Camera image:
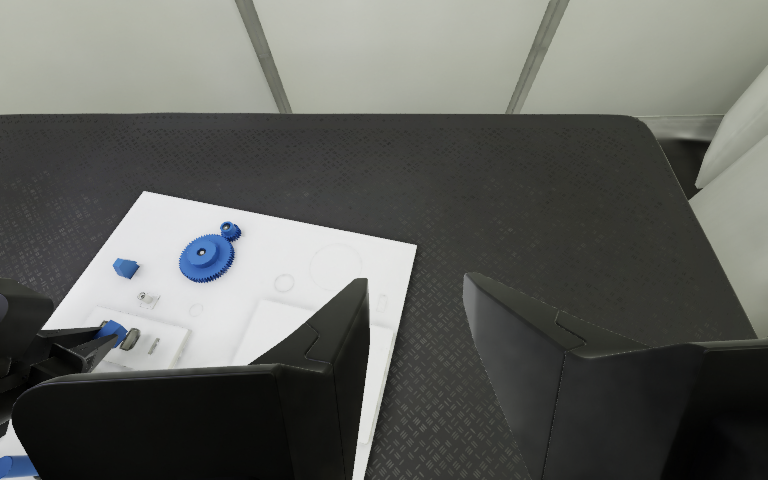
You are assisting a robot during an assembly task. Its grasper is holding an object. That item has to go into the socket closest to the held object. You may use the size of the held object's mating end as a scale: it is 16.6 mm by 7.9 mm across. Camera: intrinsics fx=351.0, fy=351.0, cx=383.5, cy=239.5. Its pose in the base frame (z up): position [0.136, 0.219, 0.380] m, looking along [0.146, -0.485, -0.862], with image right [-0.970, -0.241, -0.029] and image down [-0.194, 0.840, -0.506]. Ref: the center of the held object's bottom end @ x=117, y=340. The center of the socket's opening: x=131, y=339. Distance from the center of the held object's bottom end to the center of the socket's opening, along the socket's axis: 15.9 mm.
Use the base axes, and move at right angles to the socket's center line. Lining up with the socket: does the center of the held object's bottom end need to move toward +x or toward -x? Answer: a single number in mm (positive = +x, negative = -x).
0
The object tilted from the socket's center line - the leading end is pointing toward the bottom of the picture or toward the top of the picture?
Down
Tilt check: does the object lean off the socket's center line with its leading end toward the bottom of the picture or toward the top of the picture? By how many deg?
Down, 9°
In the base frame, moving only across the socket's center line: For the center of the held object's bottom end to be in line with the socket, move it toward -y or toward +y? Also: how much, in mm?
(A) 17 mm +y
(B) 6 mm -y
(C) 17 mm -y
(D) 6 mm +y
B
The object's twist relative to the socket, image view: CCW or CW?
CW
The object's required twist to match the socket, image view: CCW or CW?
CCW
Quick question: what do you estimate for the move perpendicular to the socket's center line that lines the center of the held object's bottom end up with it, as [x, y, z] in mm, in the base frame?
[0.3, -5.6, 0.0]
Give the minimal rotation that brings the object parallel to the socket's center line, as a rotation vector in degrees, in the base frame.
[-8, 11, 0]
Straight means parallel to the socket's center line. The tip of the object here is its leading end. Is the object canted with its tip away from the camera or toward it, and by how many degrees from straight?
Tip away from the camera, 11°
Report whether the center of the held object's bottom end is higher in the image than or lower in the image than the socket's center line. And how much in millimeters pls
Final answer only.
Lower, 6 mm
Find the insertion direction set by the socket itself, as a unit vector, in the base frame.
[0.00, 0.00, -1.00]
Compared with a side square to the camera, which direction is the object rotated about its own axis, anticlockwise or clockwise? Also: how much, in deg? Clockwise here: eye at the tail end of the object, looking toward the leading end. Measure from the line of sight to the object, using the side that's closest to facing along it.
Anticlockwise, 10°
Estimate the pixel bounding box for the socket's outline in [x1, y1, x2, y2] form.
[121, 329, 139, 349]
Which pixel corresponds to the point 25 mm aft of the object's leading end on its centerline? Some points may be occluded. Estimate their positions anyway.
x=107, y=331
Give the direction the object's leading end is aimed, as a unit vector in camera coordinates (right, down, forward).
[-0.20, 0.57, 0.79]
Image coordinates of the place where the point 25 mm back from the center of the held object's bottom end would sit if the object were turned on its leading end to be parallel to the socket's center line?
x=99, y=333
